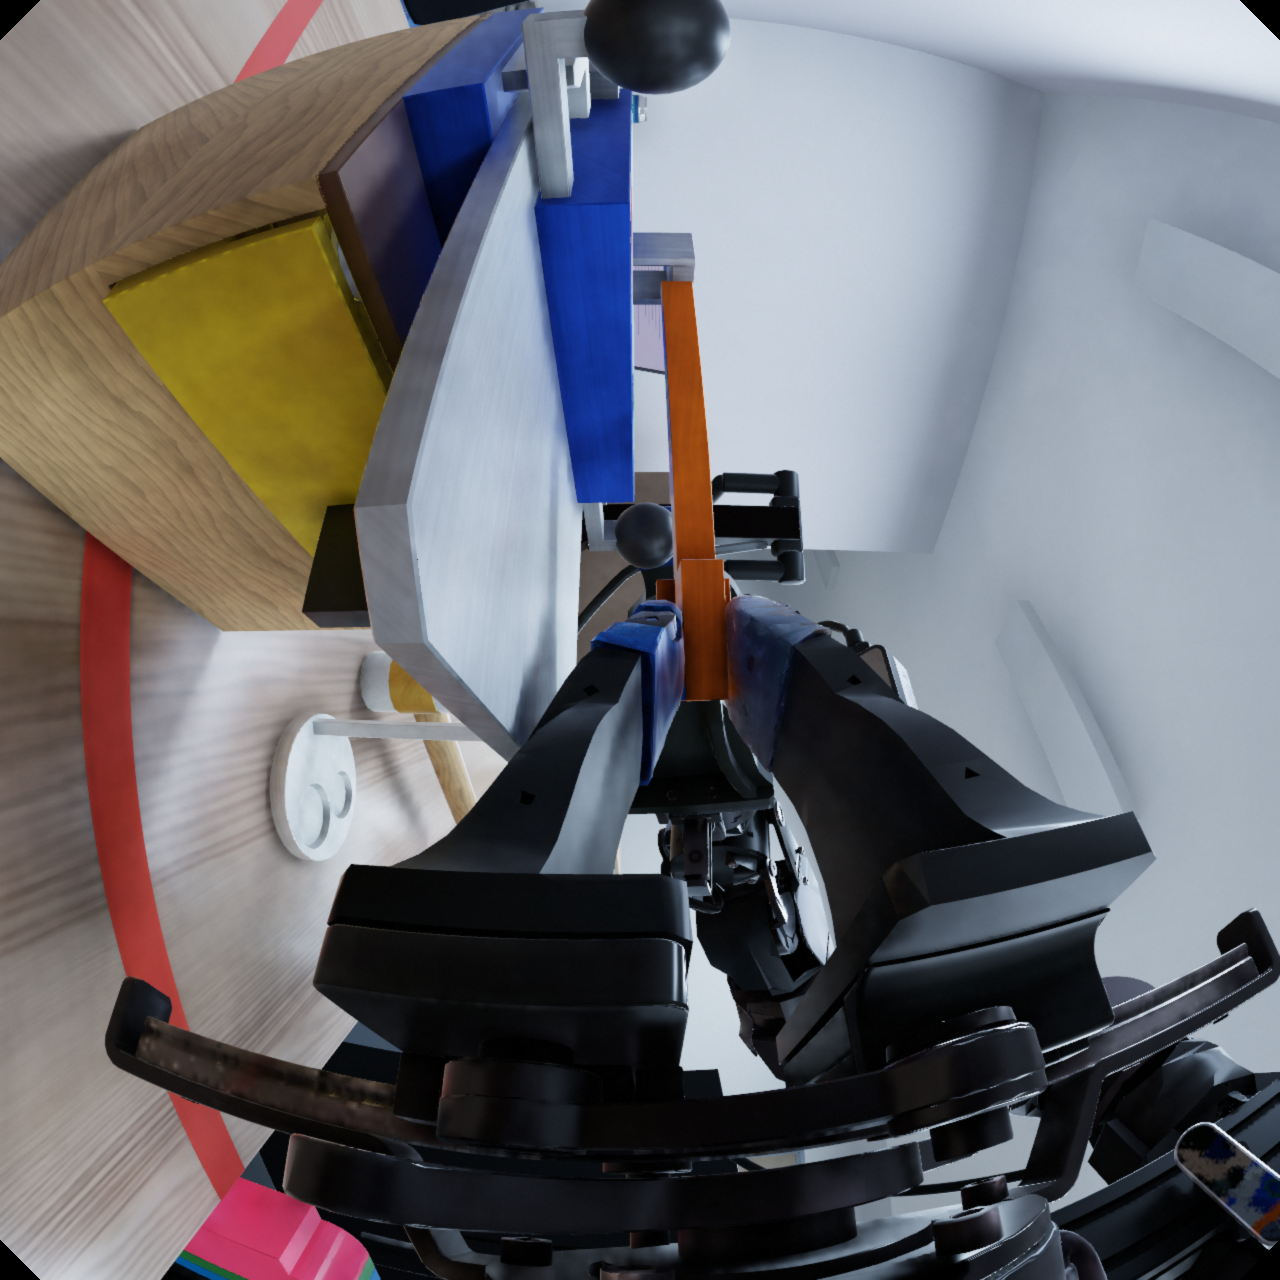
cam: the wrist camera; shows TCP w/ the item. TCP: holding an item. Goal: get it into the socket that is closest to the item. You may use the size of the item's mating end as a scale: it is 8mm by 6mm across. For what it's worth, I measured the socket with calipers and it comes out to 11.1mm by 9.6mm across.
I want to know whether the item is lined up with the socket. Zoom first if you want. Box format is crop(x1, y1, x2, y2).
crop(590, 250, 740, 400)
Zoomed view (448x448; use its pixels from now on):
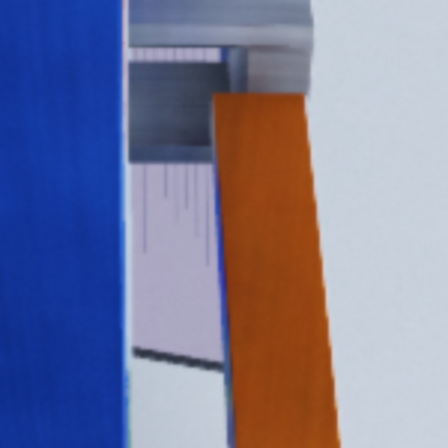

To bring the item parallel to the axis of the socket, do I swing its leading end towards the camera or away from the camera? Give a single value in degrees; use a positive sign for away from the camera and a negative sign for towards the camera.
16

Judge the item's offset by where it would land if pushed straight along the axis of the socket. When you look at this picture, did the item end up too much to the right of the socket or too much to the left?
right

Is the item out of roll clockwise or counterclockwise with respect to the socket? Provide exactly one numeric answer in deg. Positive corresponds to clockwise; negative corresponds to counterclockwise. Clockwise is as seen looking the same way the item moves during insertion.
0

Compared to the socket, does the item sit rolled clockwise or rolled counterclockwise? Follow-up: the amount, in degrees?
0°

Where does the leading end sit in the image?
(257, 107)

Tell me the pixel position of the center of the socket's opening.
(172, 95)

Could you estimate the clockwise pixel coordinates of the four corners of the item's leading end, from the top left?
(211, 89), (306, 90), (301, 125), (210, 125)

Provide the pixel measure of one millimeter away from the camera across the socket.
8.9

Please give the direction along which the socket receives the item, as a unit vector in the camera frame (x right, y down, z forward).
[-0.01, -0.93, 0.37]

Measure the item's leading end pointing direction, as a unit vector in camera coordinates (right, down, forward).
[-0.03, -1.00, 0.09]

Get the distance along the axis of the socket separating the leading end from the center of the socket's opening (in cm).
0.34 cm

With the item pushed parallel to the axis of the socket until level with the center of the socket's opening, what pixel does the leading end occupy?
(255, 86)

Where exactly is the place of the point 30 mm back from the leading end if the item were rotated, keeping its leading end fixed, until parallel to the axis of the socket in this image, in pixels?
(274, 329)

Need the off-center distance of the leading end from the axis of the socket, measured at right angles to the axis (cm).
0.73 cm
